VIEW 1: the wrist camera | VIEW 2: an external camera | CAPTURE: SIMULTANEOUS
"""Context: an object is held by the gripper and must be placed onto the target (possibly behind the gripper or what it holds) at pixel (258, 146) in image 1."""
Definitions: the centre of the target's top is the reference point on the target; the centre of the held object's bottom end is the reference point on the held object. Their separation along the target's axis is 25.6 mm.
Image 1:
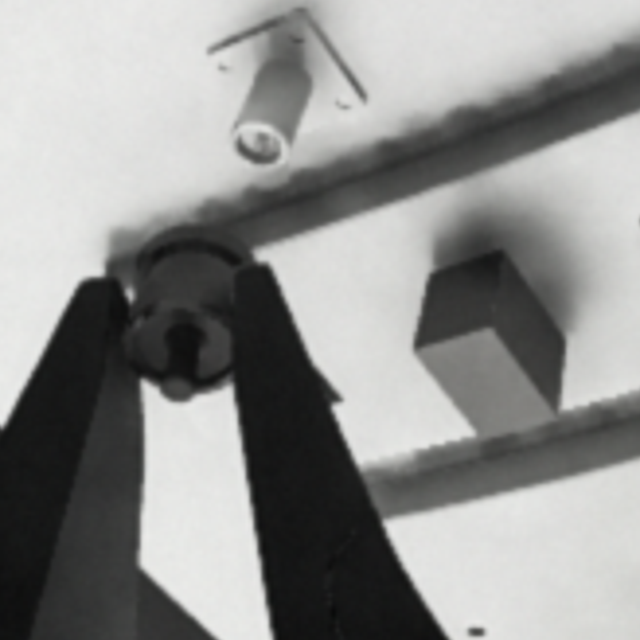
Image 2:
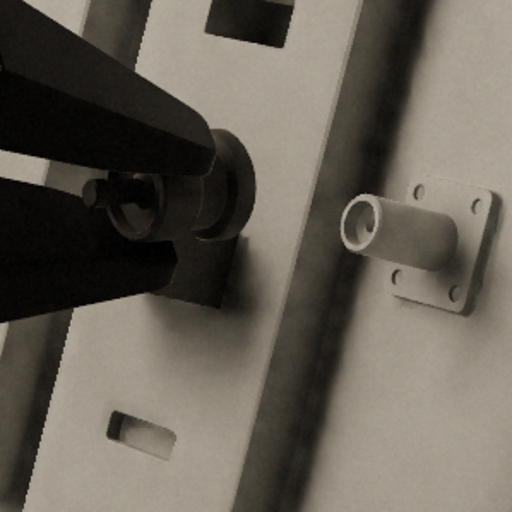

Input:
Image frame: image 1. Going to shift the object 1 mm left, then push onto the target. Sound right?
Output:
Not yet. That move goes the wrong way. Swing the object's rear end 7 degrees left and 12 degrees away from the camera, pivoting on its leading end. Move the object 1 mm right. Then push it straight on.
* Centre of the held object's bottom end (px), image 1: x=198, y=273
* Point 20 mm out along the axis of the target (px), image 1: x=217, y=245
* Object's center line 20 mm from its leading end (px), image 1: x=179, y=379
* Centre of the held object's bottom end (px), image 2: x=222, y=184
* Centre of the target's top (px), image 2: x=359, y=222
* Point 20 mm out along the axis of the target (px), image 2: x=250, y=195
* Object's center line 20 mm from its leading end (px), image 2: x=102, y=192
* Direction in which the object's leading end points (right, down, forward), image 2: [0.78, -0.09, 0.61]
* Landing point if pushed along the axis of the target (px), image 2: x=363, y=219
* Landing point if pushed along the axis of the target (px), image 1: x=252, y=144
